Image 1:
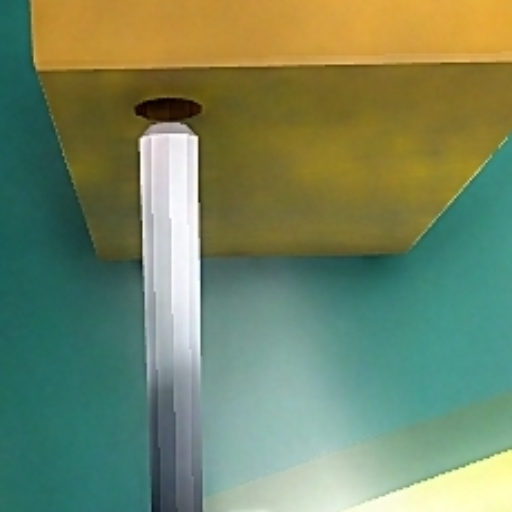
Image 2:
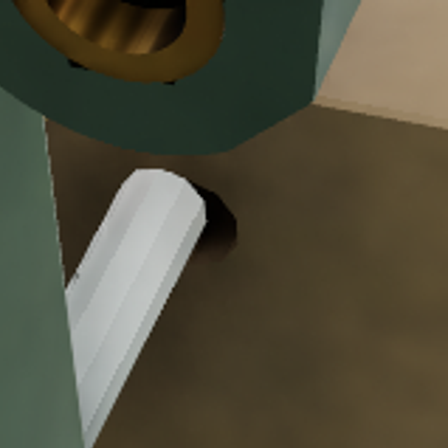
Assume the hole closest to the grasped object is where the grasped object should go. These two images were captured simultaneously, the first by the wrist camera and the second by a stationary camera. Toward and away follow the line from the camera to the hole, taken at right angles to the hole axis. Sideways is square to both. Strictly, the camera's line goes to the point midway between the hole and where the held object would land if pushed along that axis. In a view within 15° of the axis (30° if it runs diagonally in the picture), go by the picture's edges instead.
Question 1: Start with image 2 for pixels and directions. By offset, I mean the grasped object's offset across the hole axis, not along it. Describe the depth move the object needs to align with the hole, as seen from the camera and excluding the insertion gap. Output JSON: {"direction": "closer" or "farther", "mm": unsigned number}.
{"direction": "farther", "mm": 3.7}
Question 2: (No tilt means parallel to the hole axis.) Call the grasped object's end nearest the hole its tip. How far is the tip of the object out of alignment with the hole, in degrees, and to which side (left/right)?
3.1 degrees, left
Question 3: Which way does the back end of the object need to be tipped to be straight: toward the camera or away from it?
The back end needs to be tipped toward the camera.
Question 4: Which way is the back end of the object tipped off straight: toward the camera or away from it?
The back end is tipped away from the camera.
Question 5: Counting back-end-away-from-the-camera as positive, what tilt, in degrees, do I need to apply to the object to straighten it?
-5.5 degrees
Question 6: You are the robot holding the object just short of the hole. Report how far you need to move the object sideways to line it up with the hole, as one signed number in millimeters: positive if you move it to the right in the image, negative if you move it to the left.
+2.0 mm
